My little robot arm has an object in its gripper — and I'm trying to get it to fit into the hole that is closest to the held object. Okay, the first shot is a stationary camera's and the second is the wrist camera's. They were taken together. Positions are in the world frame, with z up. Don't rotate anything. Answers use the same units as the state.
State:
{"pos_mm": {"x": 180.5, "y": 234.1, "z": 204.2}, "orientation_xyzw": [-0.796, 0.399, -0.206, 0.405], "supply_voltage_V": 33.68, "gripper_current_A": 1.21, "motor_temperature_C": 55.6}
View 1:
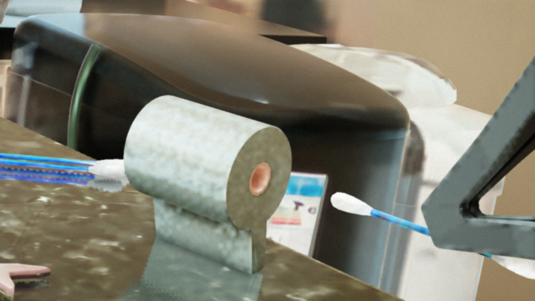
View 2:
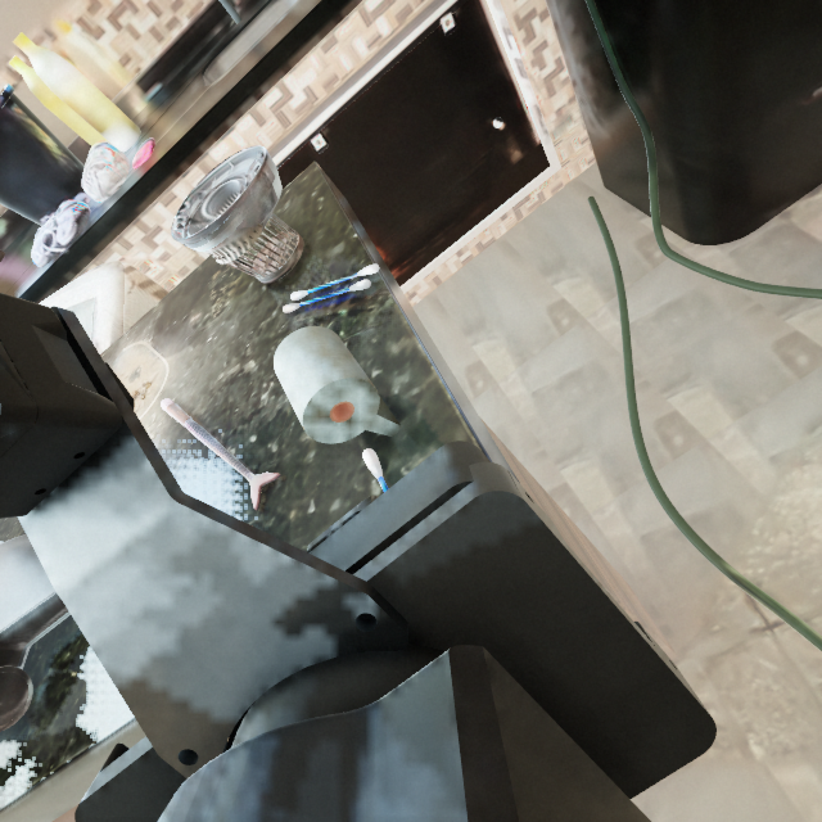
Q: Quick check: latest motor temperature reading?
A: 55.6 C
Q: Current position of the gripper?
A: {"x": 180.5, "y": 234.1, "z": 204.2}
